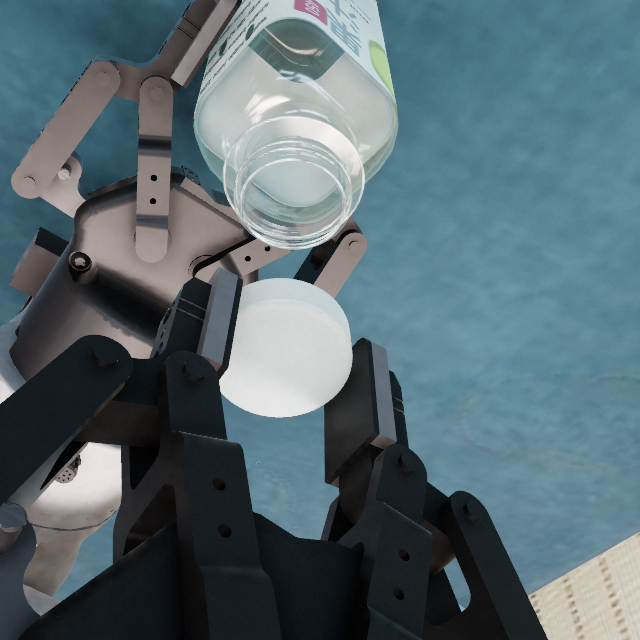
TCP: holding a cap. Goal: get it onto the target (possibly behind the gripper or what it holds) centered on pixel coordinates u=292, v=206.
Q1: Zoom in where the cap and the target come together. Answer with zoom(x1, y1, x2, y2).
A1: zoom(140, 40, 460, 360)
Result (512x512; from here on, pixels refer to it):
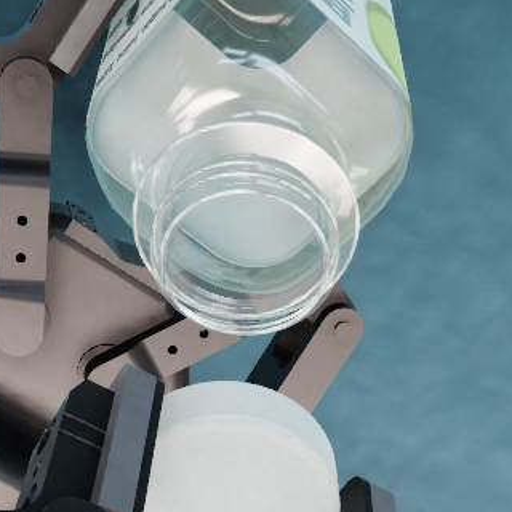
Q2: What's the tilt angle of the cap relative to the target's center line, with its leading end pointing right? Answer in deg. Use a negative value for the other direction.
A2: -2
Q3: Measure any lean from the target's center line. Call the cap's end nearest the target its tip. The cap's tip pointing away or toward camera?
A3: away
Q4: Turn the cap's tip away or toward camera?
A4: toward
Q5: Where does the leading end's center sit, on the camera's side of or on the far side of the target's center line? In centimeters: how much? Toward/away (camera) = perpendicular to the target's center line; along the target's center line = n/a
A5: 2.00 cm to the far side
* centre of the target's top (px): [244, 266]
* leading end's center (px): [224, 478]
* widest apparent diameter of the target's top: 174 px
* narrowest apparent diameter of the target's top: 146 px
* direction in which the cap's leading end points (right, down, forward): [-0.06, -0.54, 0.84]
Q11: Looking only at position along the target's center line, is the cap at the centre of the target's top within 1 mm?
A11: no
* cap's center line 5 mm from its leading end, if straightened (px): [223, 498]
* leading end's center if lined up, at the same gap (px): [239, 389]
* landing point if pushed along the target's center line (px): [230, 352]
